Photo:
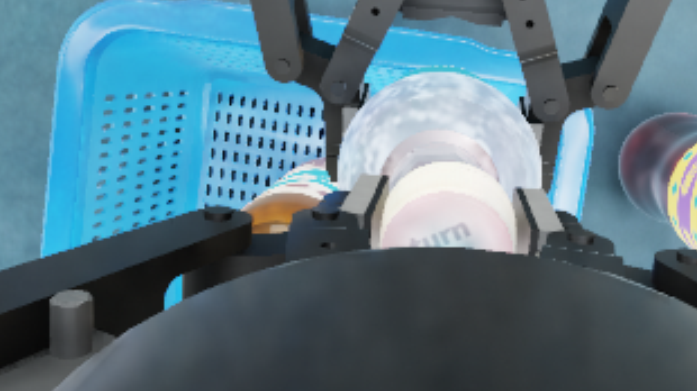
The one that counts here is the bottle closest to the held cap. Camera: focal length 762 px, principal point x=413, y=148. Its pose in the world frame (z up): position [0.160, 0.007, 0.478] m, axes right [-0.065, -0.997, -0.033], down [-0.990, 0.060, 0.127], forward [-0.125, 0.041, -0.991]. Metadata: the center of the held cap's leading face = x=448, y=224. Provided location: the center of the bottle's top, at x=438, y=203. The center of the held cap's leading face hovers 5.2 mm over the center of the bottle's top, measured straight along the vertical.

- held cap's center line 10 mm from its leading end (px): x=447, y=241
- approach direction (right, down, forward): [0.03, -0.13, 0.99]
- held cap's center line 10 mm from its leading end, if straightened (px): x=448, y=235
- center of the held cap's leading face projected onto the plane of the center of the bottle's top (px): x=447, y=219

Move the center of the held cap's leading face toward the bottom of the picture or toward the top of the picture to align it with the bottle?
up

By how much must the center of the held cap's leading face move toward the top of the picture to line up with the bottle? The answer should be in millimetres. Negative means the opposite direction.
4.0

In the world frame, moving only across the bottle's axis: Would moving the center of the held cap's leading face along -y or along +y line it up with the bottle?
+y

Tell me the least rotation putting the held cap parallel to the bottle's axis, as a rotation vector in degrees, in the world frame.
[2, 9, 0]

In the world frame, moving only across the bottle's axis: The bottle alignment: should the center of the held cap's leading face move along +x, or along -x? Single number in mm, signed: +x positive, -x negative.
4.1

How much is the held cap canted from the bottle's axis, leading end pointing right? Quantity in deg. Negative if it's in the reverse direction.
1.5

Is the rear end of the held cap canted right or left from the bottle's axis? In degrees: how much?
left, 1.5 degrees

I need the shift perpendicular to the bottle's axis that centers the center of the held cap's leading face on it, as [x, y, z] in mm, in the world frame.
[4.1, 2.0, 0.0]

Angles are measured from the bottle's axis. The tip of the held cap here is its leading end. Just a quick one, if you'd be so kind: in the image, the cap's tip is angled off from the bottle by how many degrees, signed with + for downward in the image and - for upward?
-8.8°

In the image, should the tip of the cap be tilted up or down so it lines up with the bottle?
down
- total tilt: 8.9 degrees
